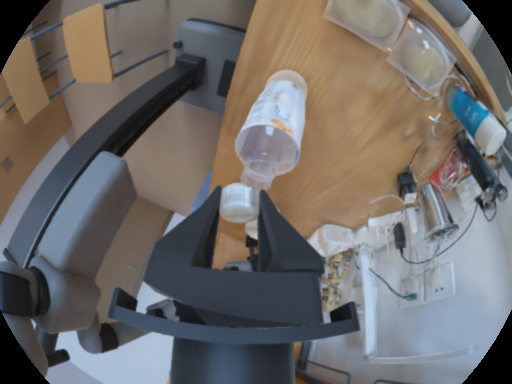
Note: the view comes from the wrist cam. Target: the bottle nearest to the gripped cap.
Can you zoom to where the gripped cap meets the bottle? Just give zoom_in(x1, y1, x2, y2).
zoom_in(190, 170, 290, 270)
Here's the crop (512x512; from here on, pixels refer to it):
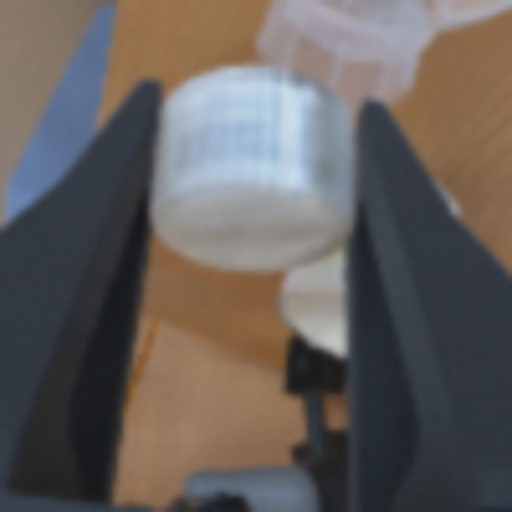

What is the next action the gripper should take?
Tilt the gripped cap's rear end 15° left, pivoting on its leading end. Move the gripped cap 8.2 mm right and 6.3 mm towards the camera. Then guide it straight on.

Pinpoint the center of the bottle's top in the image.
(332,68)

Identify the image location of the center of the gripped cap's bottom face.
(256,118)

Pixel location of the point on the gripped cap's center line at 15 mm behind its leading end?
(253,205)

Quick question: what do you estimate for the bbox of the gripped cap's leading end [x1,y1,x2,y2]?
[166, 62, 347, 165]

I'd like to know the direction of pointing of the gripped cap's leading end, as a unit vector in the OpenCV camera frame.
[-0.01, -0.82, 0.57]

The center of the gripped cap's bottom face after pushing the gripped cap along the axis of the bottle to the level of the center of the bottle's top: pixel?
(272,74)

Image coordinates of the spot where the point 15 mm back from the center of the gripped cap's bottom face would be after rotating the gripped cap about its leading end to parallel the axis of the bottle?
(226,200)

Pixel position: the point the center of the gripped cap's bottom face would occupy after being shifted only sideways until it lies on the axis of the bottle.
(317,113)
